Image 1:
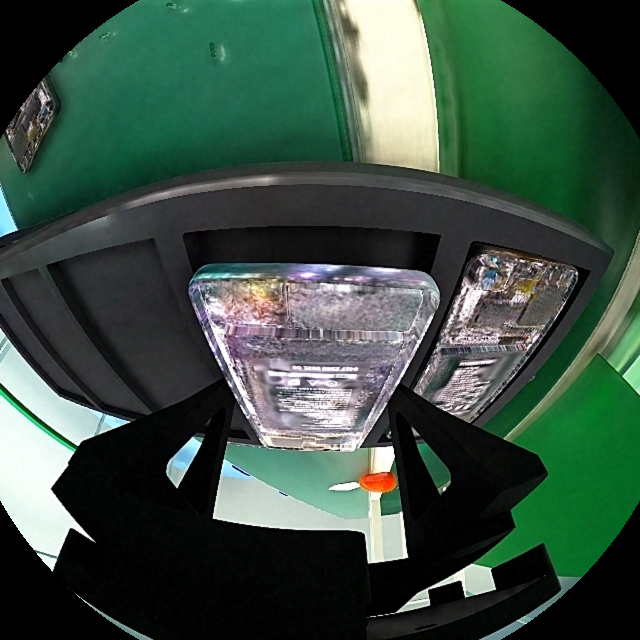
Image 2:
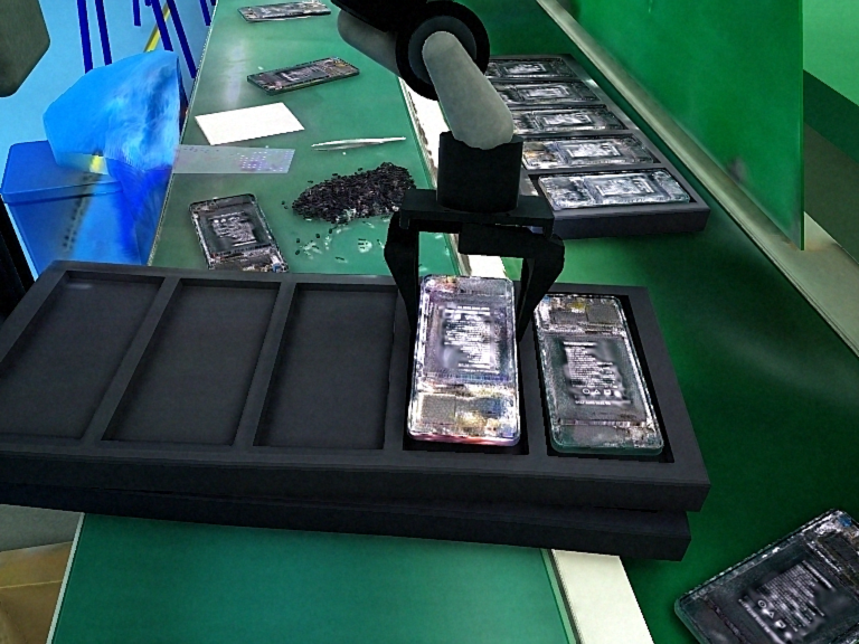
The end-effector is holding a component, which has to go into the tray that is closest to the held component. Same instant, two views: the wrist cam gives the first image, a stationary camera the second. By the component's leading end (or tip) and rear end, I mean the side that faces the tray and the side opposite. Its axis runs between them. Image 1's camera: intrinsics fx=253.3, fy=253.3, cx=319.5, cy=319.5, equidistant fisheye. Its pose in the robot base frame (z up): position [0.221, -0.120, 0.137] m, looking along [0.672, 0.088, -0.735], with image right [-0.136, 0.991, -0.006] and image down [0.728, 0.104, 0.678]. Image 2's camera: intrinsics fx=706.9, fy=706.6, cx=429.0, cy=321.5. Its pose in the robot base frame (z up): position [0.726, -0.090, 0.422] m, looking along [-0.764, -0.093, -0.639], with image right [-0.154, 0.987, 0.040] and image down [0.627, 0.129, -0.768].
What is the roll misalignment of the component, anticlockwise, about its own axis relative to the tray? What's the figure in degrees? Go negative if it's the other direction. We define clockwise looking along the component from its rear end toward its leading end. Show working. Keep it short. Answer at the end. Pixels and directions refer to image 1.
Across its leading end, its midline runs from (241, 394) to (381, 399)
Matched to the tray, that would run from (242, 395) to (382, 398)
So it's rolled about 1° clockwise
So: -1
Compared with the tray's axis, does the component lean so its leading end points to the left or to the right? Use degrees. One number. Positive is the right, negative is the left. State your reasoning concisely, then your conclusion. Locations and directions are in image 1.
Leading end at (311, 399)
10 mm back along its center line: (311, 416)
If it were straight, that would be at (311, 416)
The difference has a component of 0.1 px to the left
At about 2.0 px/mm, that's 0.1 / 2.0 = 0.0 mm
Its rear end leans asin(0.0 / 10) = 0° that way
So: 0
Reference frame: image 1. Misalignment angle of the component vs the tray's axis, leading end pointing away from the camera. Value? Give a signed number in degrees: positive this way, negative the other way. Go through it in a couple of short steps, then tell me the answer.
If it were straight, the component would be seen about 61° from end-on
It's seen about 64° from end-on
Its rear end leans 64 - 61 = 3° further from the camera, so its leading end points nearer to the camera
So: -3
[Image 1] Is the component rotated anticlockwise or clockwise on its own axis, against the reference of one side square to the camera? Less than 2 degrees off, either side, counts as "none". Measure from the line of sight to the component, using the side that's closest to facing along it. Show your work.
Across its leading end, its midline runs from (241, 394) to (381, 399)
Square to the camera, that would run from (241, 394) to (381, 399)
So it's rolled about 0°
So: none
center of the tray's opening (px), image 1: (311, 388)
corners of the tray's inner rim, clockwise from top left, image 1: (182, 231), (439, 232), (363, 442), (263, 440)
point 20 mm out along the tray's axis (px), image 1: (310, 422)
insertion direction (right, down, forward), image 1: [0.01, -0.68, 0.74]
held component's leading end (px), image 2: (465, 353)
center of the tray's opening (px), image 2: (464, 360)
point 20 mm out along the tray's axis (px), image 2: (466, 340)
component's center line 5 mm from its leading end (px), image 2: (465, 349)
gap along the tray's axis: 6.6 mm
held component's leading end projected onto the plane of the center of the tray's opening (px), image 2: (464, 360)
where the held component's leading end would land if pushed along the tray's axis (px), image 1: (311, 388)
